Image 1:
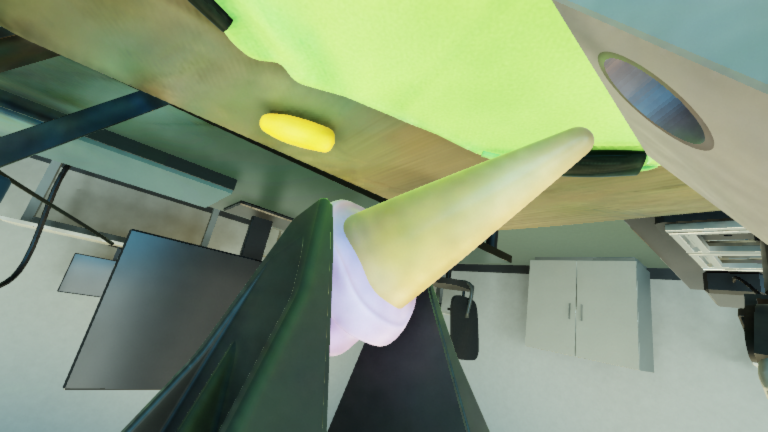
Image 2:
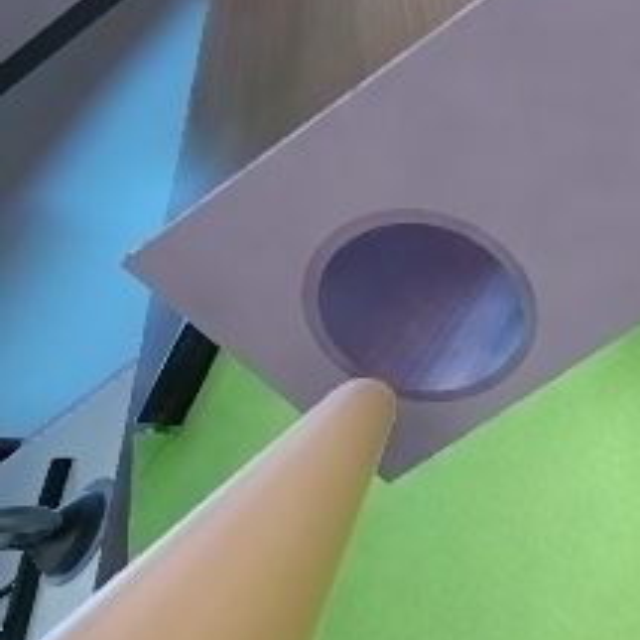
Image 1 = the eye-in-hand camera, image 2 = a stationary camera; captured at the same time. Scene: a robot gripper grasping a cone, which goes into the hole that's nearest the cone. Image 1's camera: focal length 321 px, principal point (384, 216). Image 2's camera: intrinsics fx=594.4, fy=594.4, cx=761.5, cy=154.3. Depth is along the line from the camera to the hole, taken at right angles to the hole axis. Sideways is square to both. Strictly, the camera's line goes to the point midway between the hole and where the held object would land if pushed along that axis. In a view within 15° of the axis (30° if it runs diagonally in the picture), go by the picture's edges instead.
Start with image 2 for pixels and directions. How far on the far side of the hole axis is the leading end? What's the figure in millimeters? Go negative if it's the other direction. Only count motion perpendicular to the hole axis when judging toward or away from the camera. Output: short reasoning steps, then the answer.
Image 2: leading end at (377, 386), hole at (422, 311)
Image 1: leading end at (591, 133), hole at (650, 101)
Let g be the gap along the axis, d the offset away from image 2's camera, and s the offset to the right in image 2
s ≈ 1.1 mm
In image 2 it looks 7.9 mm out along the axis: 0.63 g + 0.77 d - 0.01 s = 7.9
In image 1 it looks 9.8 mm out along the axis: 0.98 g - 0.14 d + 0.17 s = 9.8
Solving: g = 10.1 mm, d = 2.0 mm
=> 2.0

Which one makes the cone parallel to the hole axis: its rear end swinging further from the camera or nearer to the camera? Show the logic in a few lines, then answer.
If it were straight, the cone would be seen about 45° from end-on
It's seen about 57° from end-on
Its rear end leans 57 - 45 = 12° further from the camera, so its leading end points nearer to the camera
=> Nearer
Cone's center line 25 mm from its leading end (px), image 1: (481, 198)
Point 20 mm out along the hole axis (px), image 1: (556, 175)
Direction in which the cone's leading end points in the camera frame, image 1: [0.77, -0.50, -0.40]
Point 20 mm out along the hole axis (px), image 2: (316, 444)
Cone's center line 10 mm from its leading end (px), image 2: (310, 480)
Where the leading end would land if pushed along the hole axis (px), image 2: (422, 327)
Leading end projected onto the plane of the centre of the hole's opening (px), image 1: (641, 92)
